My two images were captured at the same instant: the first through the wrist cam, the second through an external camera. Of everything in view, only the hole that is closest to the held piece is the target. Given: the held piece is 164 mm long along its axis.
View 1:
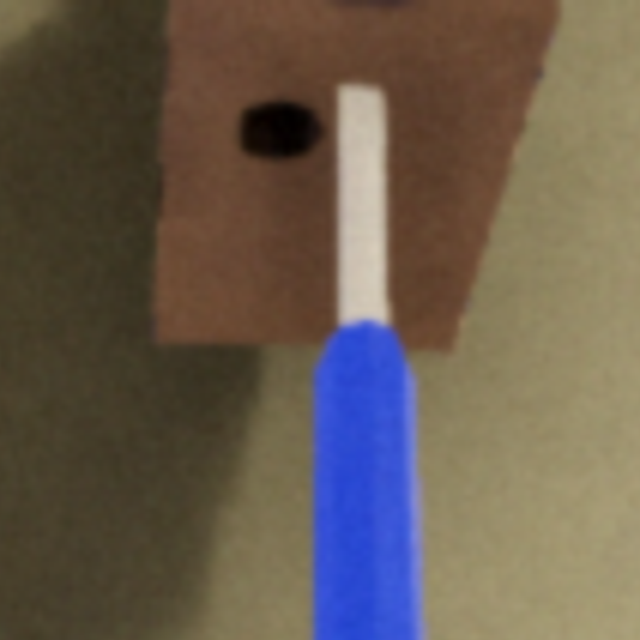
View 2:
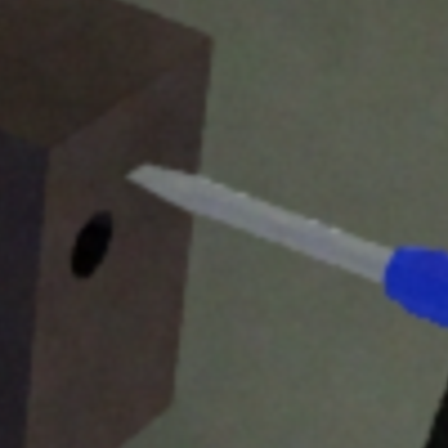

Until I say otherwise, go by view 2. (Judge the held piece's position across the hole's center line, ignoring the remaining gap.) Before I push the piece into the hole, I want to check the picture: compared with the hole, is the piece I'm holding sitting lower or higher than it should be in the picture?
higher
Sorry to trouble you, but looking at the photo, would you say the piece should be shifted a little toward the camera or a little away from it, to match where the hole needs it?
toward
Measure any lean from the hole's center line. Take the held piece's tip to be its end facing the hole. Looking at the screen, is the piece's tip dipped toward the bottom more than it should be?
Yes
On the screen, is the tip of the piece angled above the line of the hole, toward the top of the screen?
No
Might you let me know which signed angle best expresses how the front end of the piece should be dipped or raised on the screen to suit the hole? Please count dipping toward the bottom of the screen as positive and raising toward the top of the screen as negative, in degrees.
-2°
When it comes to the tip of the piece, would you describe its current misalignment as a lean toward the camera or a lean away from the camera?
Away
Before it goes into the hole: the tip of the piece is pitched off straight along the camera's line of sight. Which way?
Away from the lens
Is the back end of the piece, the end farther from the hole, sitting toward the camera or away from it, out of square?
Toward the camera
